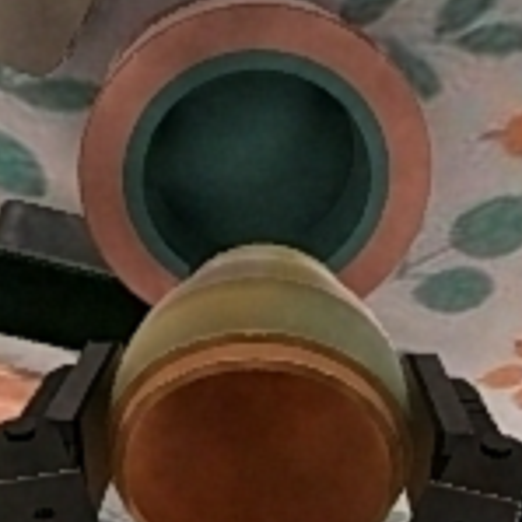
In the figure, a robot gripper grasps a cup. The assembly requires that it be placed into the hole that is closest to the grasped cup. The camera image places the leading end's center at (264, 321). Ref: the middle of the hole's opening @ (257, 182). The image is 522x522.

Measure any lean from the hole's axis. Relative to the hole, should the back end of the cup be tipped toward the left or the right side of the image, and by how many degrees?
Toward the right side, 5 degrees
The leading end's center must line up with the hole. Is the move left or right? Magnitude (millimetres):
4.0 mm right
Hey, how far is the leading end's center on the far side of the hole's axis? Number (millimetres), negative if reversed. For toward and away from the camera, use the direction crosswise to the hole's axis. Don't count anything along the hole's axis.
24.5
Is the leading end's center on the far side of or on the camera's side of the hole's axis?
Far side
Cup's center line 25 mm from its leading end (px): (261, 381)
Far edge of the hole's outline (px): (273, 283)
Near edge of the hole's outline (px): (239, 70)
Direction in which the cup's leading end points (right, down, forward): [0.03, -0.54, 0.84]
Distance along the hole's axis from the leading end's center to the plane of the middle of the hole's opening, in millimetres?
Hard to tell from this far: about 14 to 34 mm. A closer look would settle it.
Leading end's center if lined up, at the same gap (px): (265, 223)
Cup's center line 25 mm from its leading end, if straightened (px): (272, 380)
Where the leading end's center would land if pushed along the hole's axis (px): (256, 270)
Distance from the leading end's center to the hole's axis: 24.8 mm
